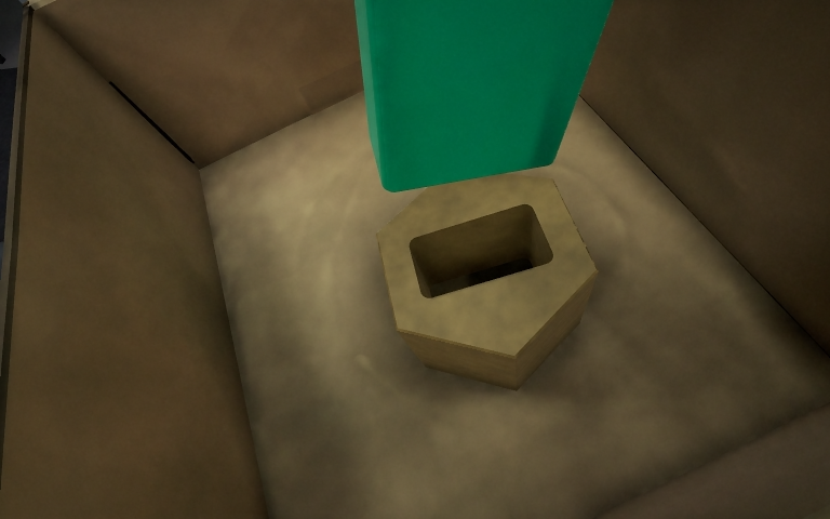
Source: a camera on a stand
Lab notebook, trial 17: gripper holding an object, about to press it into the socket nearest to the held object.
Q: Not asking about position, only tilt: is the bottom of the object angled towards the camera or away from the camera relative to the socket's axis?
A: Towards
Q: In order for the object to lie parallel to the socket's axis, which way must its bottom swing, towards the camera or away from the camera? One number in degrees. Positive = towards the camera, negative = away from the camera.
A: -4
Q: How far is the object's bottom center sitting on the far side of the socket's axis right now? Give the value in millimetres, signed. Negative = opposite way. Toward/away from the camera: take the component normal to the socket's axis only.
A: 3.9
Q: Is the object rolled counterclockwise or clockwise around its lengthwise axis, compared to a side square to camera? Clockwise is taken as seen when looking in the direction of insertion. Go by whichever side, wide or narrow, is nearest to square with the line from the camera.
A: Counterclockwise
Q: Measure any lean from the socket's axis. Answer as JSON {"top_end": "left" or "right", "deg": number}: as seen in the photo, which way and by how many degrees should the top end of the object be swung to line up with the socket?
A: {"top_end": "left", "deg": 13}
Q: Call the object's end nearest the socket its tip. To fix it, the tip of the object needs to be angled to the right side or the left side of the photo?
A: It needs to be angled to the right side.
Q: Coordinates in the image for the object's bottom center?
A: [459, 147]
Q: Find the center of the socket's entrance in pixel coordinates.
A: [478, 249]
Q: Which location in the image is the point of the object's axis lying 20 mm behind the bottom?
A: [473, 29]
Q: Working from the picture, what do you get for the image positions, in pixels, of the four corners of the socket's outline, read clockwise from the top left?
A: [407, 239], [530, 201], [556, 260], [422, 300]
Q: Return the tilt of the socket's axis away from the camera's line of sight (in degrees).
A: 28°
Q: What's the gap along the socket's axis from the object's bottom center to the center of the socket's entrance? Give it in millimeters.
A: 29.4 mm
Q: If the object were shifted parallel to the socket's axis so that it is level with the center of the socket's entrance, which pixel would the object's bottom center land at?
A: [475, 234]
